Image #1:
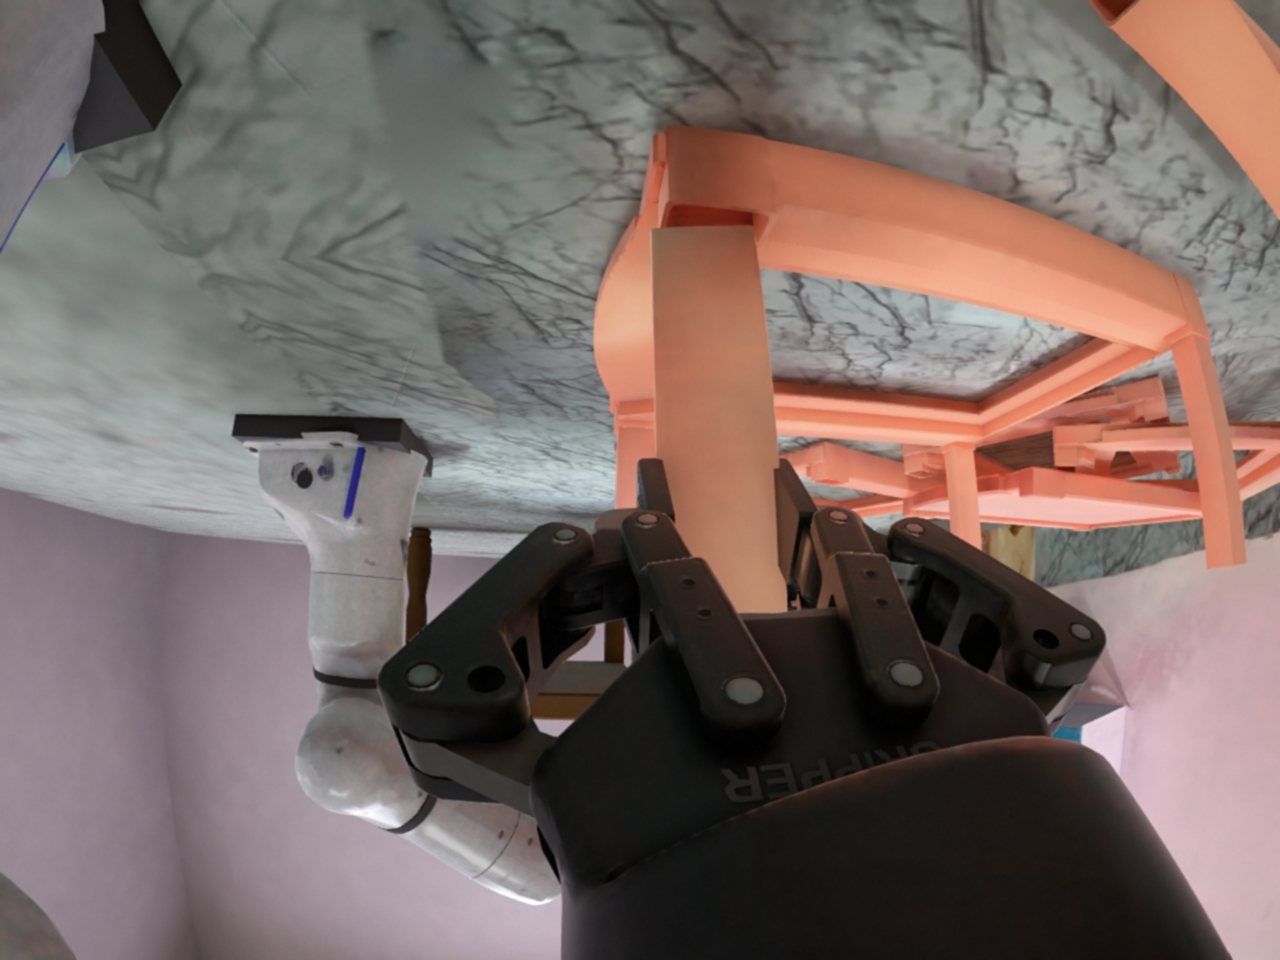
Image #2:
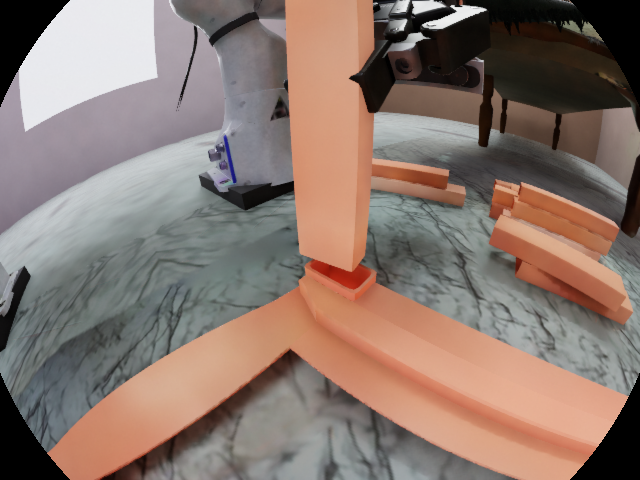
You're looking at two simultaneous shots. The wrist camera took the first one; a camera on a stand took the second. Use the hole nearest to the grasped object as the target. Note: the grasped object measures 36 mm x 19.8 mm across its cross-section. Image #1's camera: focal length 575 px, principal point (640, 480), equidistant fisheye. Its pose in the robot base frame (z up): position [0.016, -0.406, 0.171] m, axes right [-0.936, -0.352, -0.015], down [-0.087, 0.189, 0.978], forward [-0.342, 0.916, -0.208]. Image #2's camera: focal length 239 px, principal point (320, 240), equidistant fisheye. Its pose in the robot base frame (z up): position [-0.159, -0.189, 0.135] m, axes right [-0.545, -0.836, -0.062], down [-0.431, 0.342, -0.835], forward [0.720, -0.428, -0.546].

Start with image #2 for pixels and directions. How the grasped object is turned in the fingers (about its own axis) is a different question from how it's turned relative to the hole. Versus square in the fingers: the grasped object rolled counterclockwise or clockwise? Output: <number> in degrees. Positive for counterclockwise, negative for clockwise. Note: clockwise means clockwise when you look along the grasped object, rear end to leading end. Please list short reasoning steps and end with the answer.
Across its leading end, its midline runs from (307, 245) to (359, 262)
Square in the fingers, that would run from (309, 243) to (357, 264)
So it's rolled about 8° counterclockwise
Answer: +8

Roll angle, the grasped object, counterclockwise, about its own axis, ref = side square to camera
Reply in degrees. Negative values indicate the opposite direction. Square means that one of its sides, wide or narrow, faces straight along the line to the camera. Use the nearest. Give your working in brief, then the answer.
Across its leading end, its midline runs from (307, 245) to (359, 262)
Square to the camera, that would run from (302, 253) to (361, 253)
So it's rolled about 29° clockwise
Answer: -29

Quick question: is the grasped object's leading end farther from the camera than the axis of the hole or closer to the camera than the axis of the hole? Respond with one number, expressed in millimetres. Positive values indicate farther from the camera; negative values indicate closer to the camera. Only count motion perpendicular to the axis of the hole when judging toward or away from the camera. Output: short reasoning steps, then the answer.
Image #2: leading end at (332, 253), hole at (339, 269)
Image #1: leading end at (702, 243), hole at (716, 225)
Let g be the gap along the axis, d the offset away from image #2's camera, and s the offset to the right in image #2
s ≈ -4.4 mm
In image #2 it looks 9.5 mm out along the axis: 0.76 g + 0.65 d + 0.01 s = 9.5
In image #1 it looks 6.4 mm out along the axis: 0.8 g - 0.55 d - 0.26 s = 6.4
Solving: g = 9.2 mm, d = 3.9 mm
Answer: +3.9

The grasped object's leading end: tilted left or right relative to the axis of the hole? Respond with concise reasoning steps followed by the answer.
Leading end at (332, 253)
50 mm back along its center line: (332, 173)
If it were straight, that would be at (328, 173)
The difference has a component of 3.7 px right
At about 1.99 px/mm, that's 3.7 / 1.99 = 1.9 mm
Its rear end leans asin(1.9 / 50) = 2° that way, so its leading end points left
Answer: Left

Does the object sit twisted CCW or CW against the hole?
It sits twisted 11° CCW.

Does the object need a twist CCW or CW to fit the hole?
It needs an 11° twist CW.
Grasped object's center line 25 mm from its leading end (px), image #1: (706, 301)
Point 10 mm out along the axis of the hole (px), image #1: (718, 246)
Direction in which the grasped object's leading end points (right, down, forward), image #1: [-0.01, -0.97, 0.23]
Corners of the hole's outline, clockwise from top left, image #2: (307, 265), (328, 250), (374, 272), (354, 291)
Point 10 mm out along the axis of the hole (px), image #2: (339, 256)
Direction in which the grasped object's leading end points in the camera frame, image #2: [0.02, 0.84, 0.54]
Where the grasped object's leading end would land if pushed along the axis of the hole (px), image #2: (332, 265)
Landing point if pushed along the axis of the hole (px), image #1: (701, 223)

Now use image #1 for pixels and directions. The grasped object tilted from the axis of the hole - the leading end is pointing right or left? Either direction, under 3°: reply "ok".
ok

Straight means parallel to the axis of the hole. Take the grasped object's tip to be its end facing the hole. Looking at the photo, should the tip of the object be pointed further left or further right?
It should be pointed further right.
